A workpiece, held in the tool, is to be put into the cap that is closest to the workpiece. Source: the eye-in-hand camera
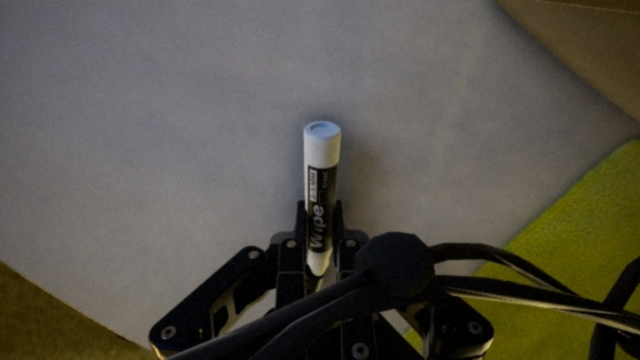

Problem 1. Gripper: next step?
Swing the workpiece's rear end 13.5° right and 9.8° farther from the camera, pivoting on its leading end. Move the workpiece 2.5 mm left and 1.6 mm farther from the camera. Then slide it straight in.
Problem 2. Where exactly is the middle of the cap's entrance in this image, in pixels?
(314, 271)
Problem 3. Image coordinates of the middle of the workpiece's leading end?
(318, 271)
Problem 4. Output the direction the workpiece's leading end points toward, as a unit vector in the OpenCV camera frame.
[-0.02, 0.81, 0.59]
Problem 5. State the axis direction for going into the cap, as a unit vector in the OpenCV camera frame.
[-0.29, 0.82, 0.49]
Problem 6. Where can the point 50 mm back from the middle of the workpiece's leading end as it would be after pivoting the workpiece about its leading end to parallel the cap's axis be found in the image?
(341, 215)
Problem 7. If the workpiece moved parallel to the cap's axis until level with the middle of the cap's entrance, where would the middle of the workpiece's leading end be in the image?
(316, 274)
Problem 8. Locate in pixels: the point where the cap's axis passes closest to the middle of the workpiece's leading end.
(315, 268)
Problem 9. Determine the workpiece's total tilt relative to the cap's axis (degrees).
16.6°
